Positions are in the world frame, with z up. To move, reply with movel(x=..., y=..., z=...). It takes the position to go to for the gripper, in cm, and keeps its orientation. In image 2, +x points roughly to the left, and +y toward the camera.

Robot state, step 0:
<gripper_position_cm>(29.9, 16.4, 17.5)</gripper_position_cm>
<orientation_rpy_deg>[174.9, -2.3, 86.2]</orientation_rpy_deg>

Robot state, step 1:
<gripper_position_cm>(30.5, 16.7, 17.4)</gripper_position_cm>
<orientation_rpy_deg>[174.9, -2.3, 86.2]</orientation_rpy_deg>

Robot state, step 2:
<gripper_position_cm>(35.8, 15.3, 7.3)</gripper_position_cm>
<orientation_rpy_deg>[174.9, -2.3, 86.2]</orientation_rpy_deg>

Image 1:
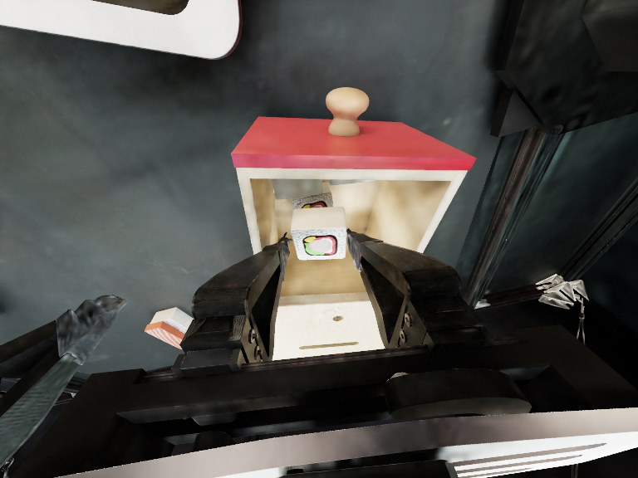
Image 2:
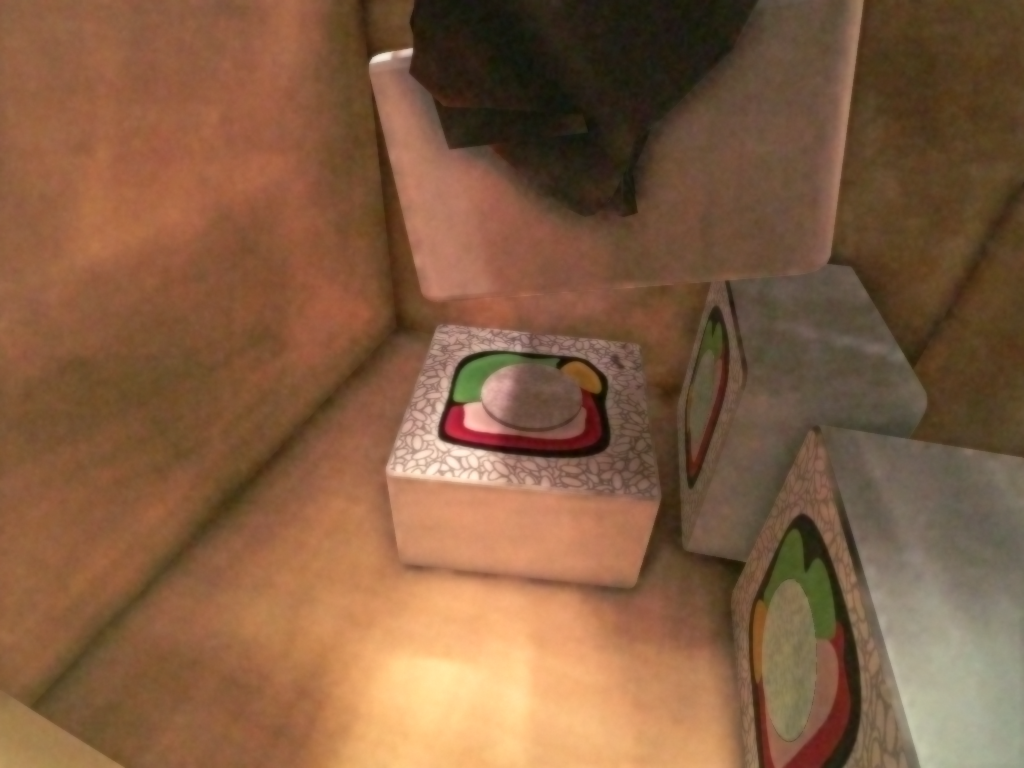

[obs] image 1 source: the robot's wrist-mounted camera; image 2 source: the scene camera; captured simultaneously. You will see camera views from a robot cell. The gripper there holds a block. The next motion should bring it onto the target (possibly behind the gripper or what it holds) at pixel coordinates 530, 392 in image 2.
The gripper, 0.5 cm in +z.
movel(x=35.8, y=15.3, z=7.8)
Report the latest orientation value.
[174.9, -2.3, 86.2]
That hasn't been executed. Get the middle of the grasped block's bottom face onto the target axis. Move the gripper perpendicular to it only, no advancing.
movel(x=36.7, y=15.0, z=7.3)
